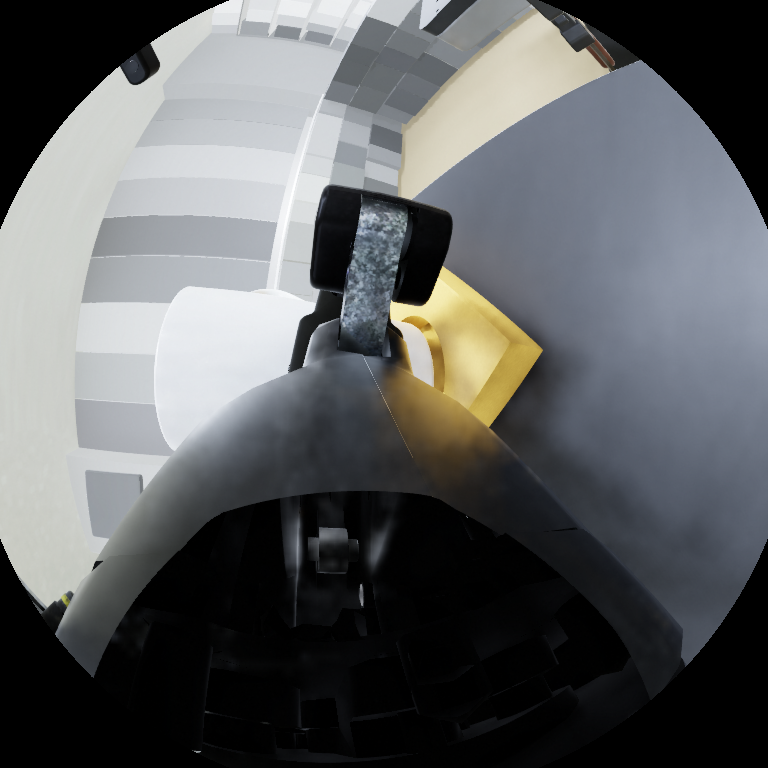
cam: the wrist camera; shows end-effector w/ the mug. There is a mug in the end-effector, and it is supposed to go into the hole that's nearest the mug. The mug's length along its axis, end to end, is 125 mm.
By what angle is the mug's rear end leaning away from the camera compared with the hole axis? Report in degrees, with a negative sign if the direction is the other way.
3

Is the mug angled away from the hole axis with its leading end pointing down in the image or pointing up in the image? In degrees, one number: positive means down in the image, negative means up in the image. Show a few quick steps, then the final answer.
Leading end at (403, 382)
50 mm back along its center line: (320, 377)
If it were straight, that would be at (321, 378)
The difference has a component of 0.7 px up in the image
At about 1.87 px/mm, that's 0.7 / 1.87 = 0.4 mm
Its rear end leans asin(0.4 / 50) = 0° that way
Answer: 0

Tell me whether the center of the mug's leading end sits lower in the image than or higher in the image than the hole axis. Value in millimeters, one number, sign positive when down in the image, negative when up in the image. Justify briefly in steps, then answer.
Leading end at (403, 382), hole at (406, 377)
Gap along the axis ≈ 2.3 mm
Pushed straight in, it lands at (407, 382)
Its miss has a component of 5.5 px down in the image
Scale that way ≈ 1.66 px/mm
Offset = 5.5 / 1.66 = 3.3 mm
Answer: 3.3

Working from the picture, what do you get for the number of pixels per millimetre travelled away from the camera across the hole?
0.8

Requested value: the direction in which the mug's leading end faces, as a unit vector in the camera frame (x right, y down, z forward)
[0.92, 0.05, 0.38]
